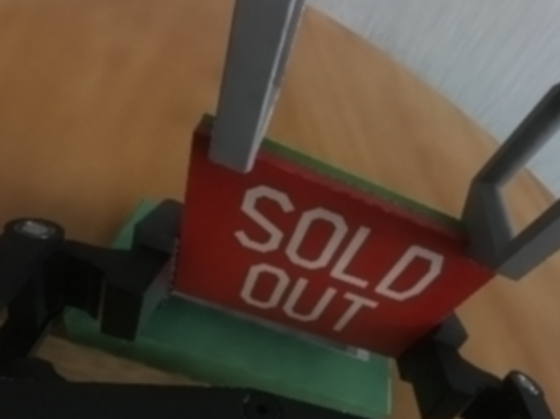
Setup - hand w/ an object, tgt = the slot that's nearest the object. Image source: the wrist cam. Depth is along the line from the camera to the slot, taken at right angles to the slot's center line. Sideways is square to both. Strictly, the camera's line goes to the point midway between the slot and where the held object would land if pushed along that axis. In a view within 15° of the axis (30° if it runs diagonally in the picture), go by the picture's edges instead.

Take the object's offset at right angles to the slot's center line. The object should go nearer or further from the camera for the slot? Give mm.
Further, 1.9 mm.

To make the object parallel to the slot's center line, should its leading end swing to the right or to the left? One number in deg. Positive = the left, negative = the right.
2

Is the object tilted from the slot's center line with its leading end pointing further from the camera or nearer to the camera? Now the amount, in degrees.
0°

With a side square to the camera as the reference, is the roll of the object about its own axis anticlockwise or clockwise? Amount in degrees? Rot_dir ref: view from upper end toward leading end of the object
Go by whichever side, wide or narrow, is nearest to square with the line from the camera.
anticlockwise, 17°

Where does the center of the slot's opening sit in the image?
[262, 313]

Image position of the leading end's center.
[292, 318]

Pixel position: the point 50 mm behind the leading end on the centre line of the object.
[395, 152]

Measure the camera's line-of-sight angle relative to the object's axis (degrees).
36°

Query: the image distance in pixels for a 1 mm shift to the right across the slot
3.7

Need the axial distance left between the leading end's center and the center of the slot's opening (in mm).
8.3 mm

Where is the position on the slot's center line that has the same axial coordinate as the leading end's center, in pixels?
[271, 297]

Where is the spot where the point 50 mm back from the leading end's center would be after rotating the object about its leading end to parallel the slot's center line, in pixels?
[406, 159]

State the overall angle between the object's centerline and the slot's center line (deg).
2°
